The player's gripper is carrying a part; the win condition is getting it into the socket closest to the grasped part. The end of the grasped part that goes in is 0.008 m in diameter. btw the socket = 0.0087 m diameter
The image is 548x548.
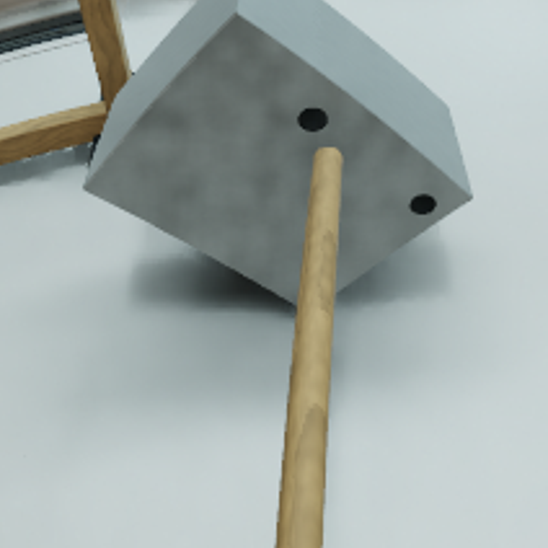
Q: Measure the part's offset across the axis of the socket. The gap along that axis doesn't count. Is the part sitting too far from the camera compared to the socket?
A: Yes
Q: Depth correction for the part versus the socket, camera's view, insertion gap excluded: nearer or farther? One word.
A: nearer
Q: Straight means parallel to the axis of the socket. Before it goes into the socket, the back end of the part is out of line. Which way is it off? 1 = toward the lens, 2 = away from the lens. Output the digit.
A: 1
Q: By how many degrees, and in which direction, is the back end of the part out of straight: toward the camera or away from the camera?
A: 5°, toward the camera
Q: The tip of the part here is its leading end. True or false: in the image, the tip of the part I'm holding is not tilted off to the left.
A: True
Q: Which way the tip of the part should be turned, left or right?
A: It should be turned to the left.
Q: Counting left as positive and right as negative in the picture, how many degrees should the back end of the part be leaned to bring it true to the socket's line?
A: -4°
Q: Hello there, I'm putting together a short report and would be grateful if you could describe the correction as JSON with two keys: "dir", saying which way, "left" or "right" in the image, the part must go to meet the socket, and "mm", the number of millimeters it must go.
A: {"dir": "left", "mm": 4.0}
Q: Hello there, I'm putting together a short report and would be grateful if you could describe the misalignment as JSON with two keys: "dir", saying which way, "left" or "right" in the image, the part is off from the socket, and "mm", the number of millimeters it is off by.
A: {"dir": "right", "mm": 4.0}
